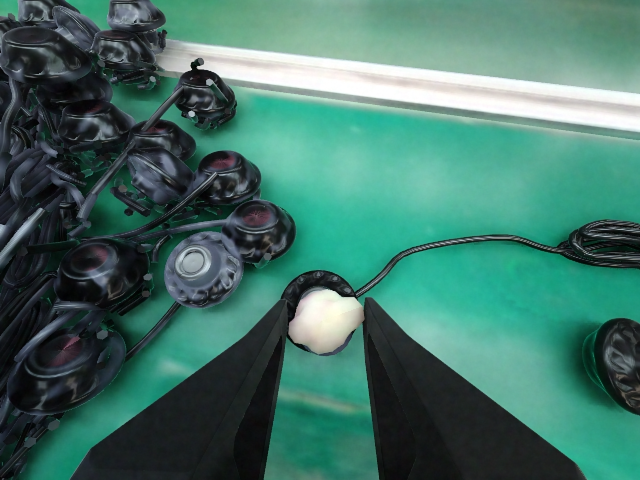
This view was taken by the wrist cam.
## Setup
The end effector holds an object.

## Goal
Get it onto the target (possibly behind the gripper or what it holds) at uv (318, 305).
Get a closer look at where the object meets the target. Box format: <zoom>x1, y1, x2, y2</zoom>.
<zoom>270, 250, 410, 390</zoom>
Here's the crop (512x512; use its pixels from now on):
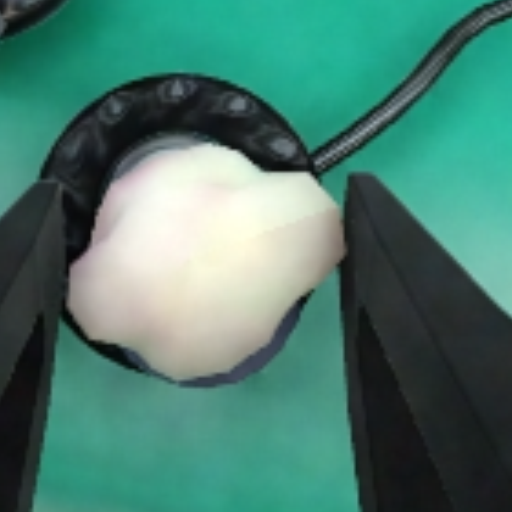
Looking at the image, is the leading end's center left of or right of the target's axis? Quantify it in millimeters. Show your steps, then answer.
Leading end at (200, 277), target at (176, 204)
Gap along the axis ≈ 1.4 mm
Pushed straight on, it lands at (200, 277)
Its miss has a component of 24.5 px right
Scale that way ≈ 8.07 px/mm
Offset = 24.5 / 8.07 = 3.0 mm
Final answer: Right, 3.0 mm
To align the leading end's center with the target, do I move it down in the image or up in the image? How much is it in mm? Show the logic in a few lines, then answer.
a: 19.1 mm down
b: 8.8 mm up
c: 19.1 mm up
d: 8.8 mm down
Leading end at (200, 277), target at (176, 204)
Gap along the axis ≈ 1.4 mm
Pushed straight on, it lands at (200, 277)
Its miss has a component of 73.2 px down in the image
Scale that way ≈ 8.35 px/mm
Offset = 73.2 / 8.35 = 8.8 mm
Final answer: b
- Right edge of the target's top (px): (250, 204)
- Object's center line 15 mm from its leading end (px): (200, 265)
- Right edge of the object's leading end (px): (304, 276)
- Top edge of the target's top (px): (176, 131)
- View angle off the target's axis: 8 degrees
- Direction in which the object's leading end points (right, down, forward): [0.02, 0.38, 0.93]
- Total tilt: 1 degree
